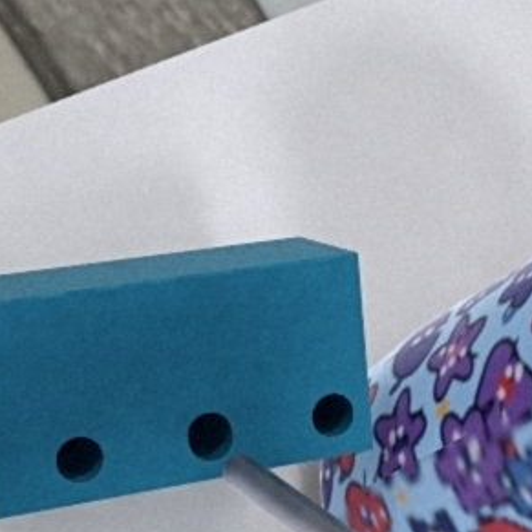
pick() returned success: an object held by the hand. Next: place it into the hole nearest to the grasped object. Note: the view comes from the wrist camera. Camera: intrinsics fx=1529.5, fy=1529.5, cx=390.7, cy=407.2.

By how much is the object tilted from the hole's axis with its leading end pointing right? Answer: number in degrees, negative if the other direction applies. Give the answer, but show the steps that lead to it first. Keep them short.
Leading end at (237, 469)
20 mm back along its center line: (298, 509)
If it were straight, that would be at (275, 498)
The difference has a component of 23.7 px right
At about 5.96 px/mm, that's 23.7 / 5.96 = 4.0 mm
Its back end leans asin(4.0 / 20) = 12° that way, so its leading end points left
Answer: -12

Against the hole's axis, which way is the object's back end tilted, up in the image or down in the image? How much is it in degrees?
7 degrees down

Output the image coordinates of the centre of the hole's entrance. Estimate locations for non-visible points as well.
(210, 436)

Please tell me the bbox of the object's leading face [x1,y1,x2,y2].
[221, 452, 252, 485]

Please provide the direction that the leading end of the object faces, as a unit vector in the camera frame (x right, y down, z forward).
[-0.57, -0.29, 0.77]

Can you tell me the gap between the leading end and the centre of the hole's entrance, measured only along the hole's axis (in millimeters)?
24.9

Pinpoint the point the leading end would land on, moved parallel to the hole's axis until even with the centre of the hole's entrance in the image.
(196, 438)

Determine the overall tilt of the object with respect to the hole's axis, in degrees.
14
